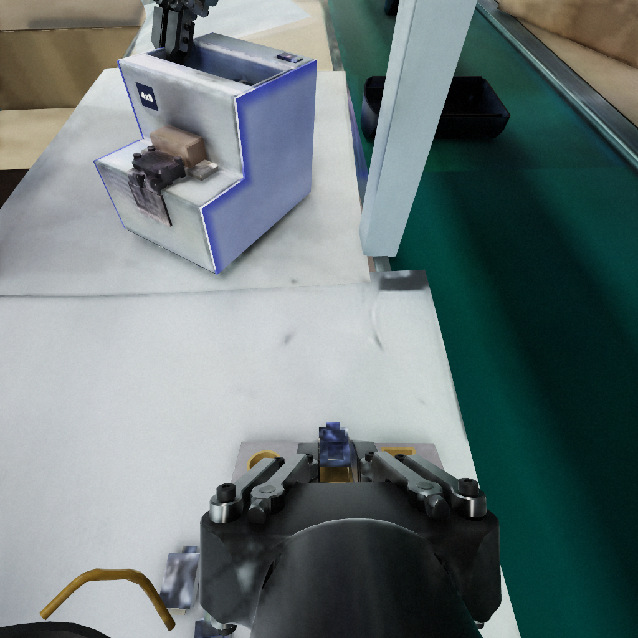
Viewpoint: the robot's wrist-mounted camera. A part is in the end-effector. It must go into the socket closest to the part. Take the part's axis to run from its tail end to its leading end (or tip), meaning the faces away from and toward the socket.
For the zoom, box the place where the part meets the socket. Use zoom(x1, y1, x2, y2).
zoom(300, 410, 400, 510)
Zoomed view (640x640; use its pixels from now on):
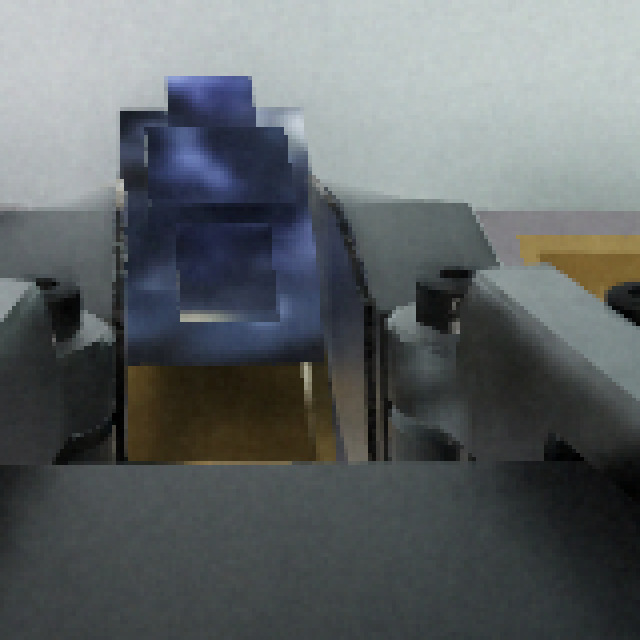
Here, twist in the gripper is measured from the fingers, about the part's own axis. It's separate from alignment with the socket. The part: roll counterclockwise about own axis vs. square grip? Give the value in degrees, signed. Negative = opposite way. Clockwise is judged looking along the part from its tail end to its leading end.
1
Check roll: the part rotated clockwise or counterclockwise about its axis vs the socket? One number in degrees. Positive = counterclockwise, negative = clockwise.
2
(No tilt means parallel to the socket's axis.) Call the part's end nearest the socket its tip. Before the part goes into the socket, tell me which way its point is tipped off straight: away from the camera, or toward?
Toward
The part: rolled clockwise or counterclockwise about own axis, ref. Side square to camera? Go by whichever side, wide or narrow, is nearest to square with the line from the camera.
counterclockwise
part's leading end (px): (215, 266)
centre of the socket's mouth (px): (212, 349)
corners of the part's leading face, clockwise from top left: (118, 178), (298, 177), (324, 363), (123, 365)
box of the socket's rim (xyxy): [115, 248, 318, 461]
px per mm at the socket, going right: 9.6
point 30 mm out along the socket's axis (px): (219, 131)
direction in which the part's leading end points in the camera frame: [-0.01, 0.93, 0.36]
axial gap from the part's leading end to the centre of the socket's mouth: 14 mm
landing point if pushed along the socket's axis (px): (212, 367)
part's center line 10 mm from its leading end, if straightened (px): (218, 191)
